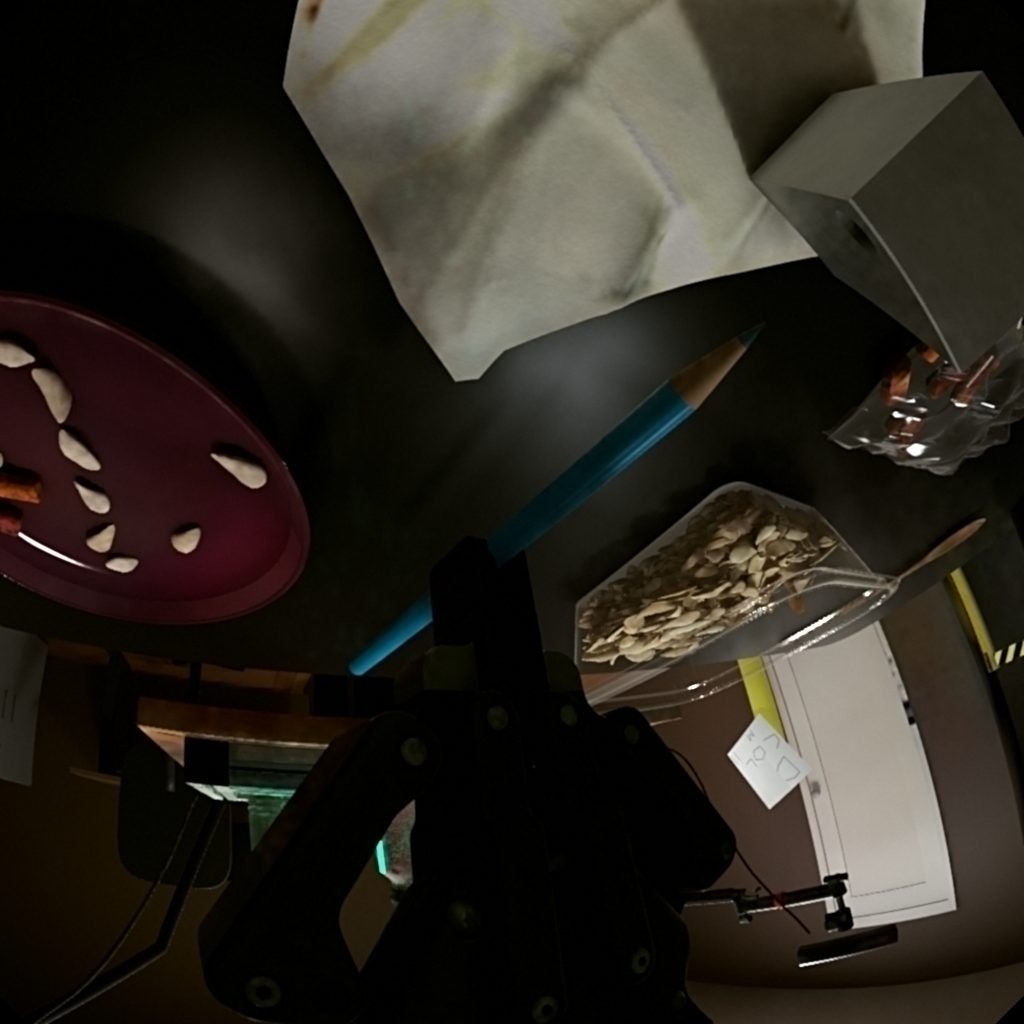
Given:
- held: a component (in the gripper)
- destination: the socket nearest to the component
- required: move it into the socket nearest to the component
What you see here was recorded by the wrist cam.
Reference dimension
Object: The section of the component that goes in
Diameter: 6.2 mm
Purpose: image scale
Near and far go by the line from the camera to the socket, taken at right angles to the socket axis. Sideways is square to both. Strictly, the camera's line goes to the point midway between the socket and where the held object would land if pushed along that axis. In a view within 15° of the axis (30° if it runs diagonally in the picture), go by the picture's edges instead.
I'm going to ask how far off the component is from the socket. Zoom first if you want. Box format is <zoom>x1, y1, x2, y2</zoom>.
<zoom>660, 180, 950, 470</zoom>
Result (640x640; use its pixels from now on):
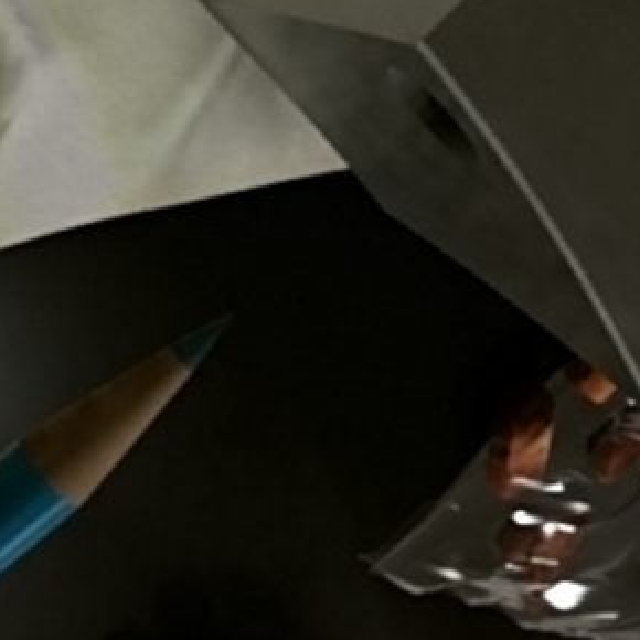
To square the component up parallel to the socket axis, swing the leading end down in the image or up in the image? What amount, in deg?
1.6° up
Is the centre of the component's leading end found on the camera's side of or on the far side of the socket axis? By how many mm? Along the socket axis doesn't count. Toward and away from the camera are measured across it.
1.6 mm to the camera's side
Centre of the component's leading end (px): (236, 310)
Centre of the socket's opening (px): (434, 117)
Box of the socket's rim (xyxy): [387, 66, 481, 168]
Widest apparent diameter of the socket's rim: 136 px
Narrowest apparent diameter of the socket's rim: 27 px
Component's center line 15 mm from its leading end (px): (96, 431)
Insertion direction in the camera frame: [0.56, -0.54, -0.63]
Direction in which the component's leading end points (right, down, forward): [0.58, -0.52, -0.62]
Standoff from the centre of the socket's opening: 22.7 mm
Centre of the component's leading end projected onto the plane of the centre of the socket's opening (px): (441, 118)
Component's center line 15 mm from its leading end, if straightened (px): (100, 435)
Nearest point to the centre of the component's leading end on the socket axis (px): (234, 305)
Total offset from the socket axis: 1.7 mm
